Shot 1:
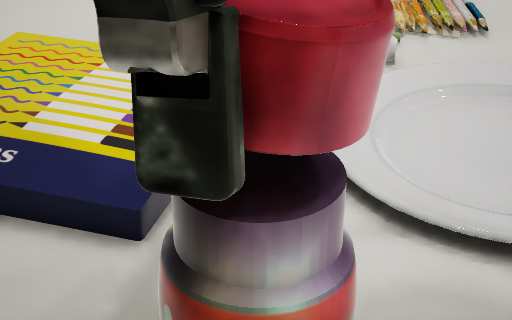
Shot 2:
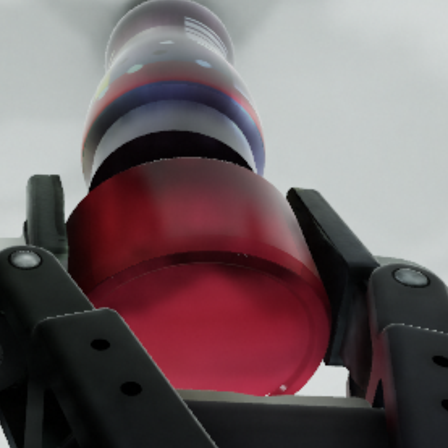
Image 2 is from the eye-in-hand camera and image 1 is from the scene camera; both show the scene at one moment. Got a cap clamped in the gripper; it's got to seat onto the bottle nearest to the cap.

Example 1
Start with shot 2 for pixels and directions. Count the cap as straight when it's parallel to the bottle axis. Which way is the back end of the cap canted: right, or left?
It's canted right.
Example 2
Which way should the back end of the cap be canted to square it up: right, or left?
It should be canted left.
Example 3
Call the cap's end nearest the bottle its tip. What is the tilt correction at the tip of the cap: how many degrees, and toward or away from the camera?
7° away from the camera
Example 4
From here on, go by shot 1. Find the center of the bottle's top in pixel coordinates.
[259, 171]
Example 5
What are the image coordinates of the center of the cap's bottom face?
[259, 101]
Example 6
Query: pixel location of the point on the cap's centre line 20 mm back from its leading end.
[273, 16]
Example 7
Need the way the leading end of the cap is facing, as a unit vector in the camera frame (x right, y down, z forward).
[-0.15, 0.88, 0.46]
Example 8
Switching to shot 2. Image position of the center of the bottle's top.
[173, 209]
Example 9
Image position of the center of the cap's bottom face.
[176, 253]
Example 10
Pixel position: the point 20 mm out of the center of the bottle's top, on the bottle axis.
[176, 257]
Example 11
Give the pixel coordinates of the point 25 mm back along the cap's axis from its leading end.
[190, 341]
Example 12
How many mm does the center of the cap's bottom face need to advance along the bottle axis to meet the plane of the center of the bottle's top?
18.5 mm
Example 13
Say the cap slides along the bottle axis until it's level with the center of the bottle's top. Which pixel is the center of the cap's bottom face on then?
[173, 209]
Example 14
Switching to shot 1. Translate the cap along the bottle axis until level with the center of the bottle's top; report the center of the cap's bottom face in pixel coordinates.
[258, 171]
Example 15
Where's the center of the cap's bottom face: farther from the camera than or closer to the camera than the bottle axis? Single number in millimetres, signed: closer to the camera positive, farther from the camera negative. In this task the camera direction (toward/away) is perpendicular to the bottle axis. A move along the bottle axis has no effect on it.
-0.1
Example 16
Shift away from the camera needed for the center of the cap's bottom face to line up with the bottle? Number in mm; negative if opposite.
-0.1
